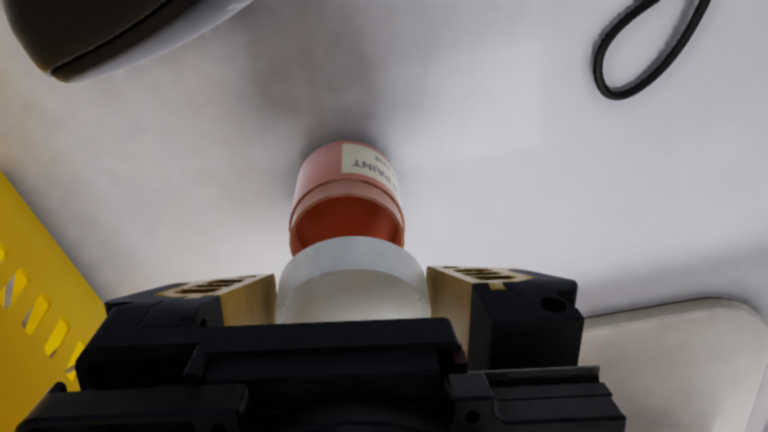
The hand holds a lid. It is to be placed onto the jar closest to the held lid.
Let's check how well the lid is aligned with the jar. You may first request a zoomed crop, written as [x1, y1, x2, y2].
[220, 130, 490, 400]
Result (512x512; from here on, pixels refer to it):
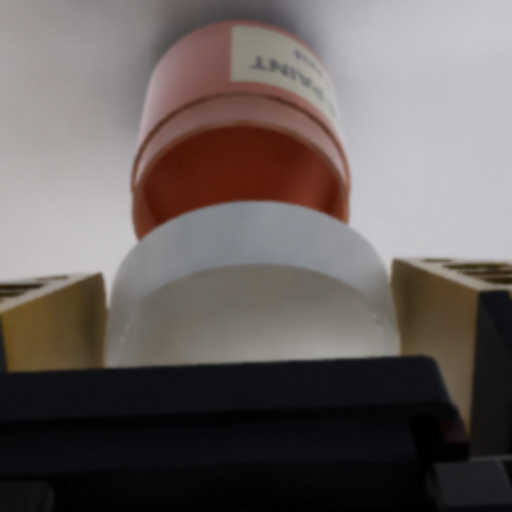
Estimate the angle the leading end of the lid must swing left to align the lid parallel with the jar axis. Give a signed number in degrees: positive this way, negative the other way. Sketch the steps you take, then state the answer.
Leading end at (252, 303)
10 mm back along its center line: (253, 343)
If it were straight, that would be at (252, 337)
The difference has a component of 0.6 px right
At about 5.36 px/mm, that's 0.6 / 5.36 = 0.1 mm
Its tail end leans asin(0.1 / 10) = 1° that way, so its leading end points left
Answer: -1
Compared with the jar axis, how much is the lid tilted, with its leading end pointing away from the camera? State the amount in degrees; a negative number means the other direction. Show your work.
If it were straight, the lid would be seen about 39° from end-on
It's seen about 48° from end-on
Its tail end leans 48 - 39 = 9° away from the camera, so its leading end points towards the camera
Answer: -9
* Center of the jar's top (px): (241, 215)
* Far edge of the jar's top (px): (242, 301)
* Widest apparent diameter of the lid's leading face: 279 px
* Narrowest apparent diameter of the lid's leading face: 189 px
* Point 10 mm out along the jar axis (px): (241, 241)
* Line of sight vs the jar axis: 34°
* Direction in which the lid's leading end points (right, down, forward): [-0.07, -0.63, 0.77]
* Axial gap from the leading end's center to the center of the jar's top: 30.1 mm
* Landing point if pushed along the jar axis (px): (251, 217)
